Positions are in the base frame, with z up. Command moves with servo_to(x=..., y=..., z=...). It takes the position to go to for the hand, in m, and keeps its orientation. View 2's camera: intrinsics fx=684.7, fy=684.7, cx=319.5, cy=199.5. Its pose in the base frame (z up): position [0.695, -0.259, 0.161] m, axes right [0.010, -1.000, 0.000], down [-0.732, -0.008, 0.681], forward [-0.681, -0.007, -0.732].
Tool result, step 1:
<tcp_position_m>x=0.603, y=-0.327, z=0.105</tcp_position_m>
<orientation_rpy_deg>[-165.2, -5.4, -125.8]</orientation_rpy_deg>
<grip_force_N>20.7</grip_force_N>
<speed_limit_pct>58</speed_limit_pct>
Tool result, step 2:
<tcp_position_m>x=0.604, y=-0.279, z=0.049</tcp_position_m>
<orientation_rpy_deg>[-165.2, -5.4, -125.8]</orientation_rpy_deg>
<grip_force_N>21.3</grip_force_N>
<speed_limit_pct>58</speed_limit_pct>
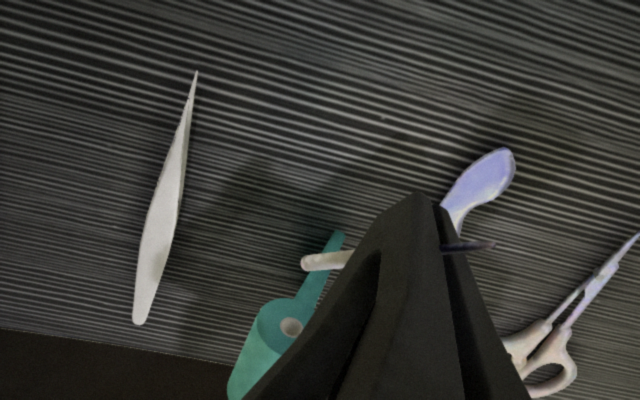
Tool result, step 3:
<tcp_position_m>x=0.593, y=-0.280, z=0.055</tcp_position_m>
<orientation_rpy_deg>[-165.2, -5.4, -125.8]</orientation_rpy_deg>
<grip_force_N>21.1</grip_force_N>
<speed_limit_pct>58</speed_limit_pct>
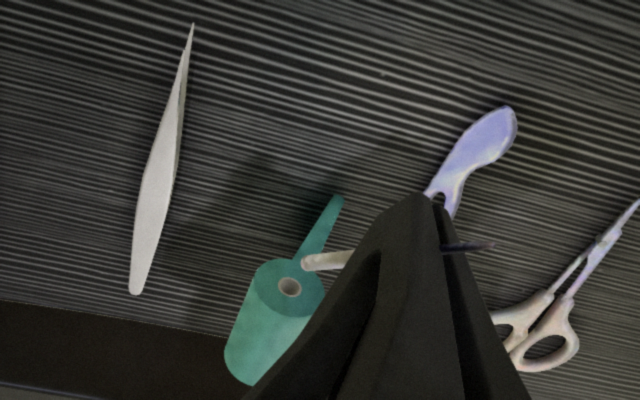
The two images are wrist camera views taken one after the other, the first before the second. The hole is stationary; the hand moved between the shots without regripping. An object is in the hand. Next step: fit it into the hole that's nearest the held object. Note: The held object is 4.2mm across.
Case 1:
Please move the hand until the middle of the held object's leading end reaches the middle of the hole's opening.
servo_to(x=0.585, y=-0.275, z=0.056)
